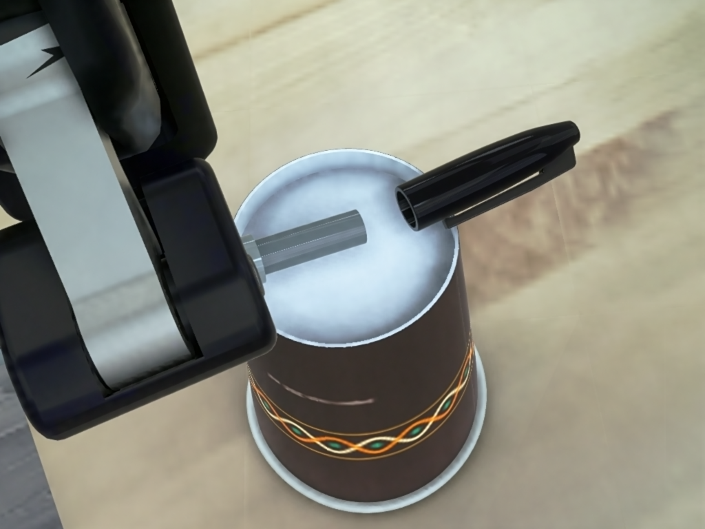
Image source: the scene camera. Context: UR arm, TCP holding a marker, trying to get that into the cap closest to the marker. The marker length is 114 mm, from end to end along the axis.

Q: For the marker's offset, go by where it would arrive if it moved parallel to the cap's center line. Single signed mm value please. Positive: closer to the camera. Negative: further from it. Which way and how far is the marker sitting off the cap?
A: 3

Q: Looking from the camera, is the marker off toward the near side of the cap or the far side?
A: Near side

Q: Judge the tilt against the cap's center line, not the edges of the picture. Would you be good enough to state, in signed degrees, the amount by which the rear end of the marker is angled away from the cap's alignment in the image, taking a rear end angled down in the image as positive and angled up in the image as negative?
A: -7°

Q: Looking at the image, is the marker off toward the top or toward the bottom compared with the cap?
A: It's off toward the top of the image.

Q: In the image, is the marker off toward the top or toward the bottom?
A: Top

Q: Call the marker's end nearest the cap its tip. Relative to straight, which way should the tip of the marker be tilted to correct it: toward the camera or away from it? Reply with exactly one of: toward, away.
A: toward

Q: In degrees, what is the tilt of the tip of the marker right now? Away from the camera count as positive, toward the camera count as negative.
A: +4°
